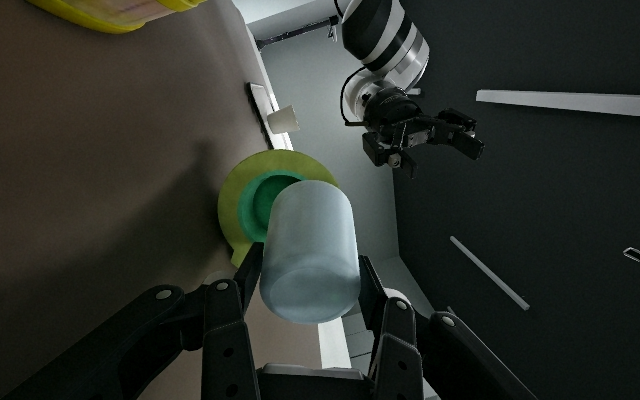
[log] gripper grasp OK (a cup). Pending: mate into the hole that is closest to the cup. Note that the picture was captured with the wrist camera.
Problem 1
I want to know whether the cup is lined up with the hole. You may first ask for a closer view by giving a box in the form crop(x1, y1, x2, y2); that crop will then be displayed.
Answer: crop(200, 180, 410, 390)
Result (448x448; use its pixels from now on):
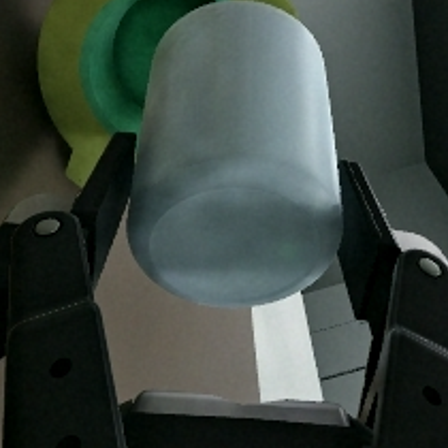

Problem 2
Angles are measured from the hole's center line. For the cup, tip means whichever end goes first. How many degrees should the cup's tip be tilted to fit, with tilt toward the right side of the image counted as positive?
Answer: 5°

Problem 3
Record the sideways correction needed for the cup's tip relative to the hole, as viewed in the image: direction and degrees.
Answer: Right, 5°

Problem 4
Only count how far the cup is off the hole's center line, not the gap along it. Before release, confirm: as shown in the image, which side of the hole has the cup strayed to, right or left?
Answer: Right

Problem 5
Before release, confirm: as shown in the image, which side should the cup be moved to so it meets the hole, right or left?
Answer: Left

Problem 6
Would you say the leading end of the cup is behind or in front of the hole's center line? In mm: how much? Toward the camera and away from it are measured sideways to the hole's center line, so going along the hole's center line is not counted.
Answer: in front, 10.5 mm

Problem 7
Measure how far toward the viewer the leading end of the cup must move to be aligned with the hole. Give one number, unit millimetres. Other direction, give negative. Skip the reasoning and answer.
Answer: -10.5

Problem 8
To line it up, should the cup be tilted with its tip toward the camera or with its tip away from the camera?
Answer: Tilt it 14° with its tip away from the camera.

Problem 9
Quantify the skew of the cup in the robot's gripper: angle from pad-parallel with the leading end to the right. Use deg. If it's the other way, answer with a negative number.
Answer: -1
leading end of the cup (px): (238, 80)
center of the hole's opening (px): (174, 73)
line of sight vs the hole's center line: 19°
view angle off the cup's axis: 32°
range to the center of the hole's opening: 19.7 cm

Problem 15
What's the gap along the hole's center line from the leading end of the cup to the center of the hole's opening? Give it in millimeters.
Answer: Can't tell exactly at this size: about 4 to 25 mm. A closer look would help.
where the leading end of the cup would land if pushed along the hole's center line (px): (238, 71)
